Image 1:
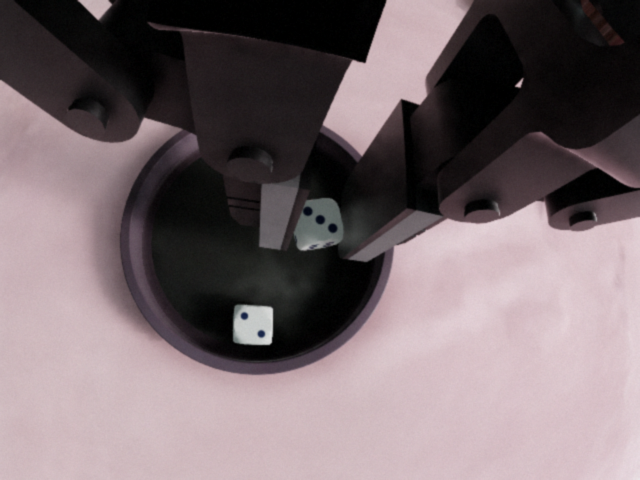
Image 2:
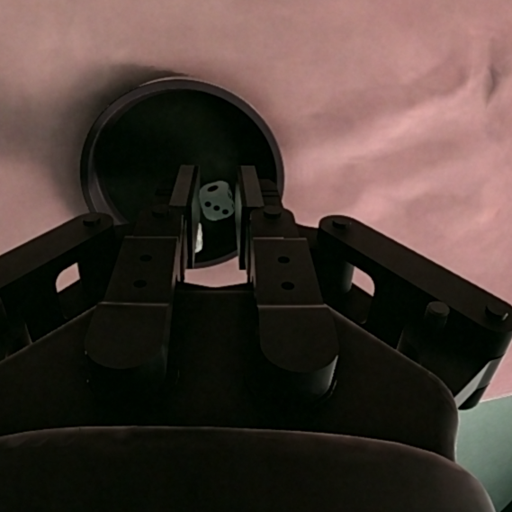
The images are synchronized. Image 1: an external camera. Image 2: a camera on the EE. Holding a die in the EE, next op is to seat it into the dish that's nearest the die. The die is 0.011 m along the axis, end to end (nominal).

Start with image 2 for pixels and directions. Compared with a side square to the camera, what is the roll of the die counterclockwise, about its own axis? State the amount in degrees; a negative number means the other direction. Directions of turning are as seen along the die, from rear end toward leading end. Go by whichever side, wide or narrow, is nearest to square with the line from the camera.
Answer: 20
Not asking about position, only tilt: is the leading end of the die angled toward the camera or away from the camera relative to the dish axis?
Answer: Toward
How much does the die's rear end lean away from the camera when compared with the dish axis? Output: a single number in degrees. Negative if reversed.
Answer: 5
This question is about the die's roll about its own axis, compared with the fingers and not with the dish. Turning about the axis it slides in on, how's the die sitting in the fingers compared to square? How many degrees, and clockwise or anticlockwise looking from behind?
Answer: 18 degrees anticlockwise
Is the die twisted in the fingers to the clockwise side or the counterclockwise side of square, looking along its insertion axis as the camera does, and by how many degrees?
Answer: the counterclockwise side, 18 degrees
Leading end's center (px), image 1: (312, 229)
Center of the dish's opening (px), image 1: (257, 223)
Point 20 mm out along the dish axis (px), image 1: (258, 195)
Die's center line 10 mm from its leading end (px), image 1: (319, 220)
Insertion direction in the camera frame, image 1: [-0.20, 0.26, 0.94]
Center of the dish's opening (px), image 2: (180, 183)
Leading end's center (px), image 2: (217, 193)
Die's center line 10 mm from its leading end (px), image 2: (216, 207)
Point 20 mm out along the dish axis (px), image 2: (174, 206)
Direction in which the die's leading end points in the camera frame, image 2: [0.05, -0.44, 0.90]
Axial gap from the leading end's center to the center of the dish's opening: 6.0 mm
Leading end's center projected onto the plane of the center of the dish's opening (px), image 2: (217, 187)
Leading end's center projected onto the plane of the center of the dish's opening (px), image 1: (309, 235)
